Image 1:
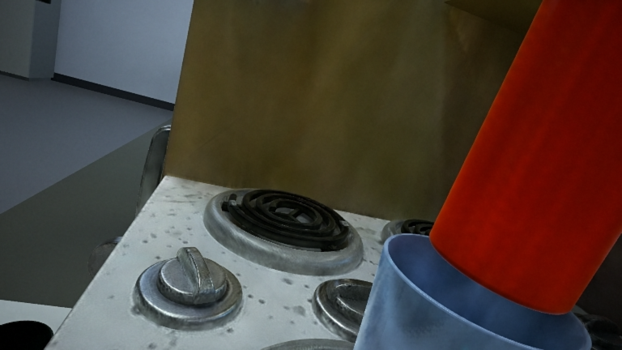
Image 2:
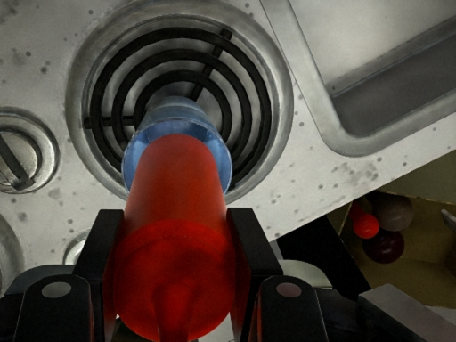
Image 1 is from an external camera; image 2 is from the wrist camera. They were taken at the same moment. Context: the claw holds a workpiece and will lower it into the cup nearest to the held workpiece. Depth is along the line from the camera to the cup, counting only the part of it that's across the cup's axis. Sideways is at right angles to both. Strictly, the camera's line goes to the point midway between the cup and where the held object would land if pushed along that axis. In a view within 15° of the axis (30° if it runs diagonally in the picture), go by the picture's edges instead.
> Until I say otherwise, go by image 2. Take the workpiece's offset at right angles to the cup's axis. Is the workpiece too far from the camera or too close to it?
Too close to the camera, by 2.1 mm.
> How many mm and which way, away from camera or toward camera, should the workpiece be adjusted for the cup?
2.1 mm away from the camera.
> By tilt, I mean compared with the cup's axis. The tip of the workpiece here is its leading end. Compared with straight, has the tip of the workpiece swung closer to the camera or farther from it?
farther
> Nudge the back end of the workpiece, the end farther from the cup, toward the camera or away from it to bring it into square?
Away from it
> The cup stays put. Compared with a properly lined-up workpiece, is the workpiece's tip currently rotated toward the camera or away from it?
The tip is rotated 4° away from the camera.
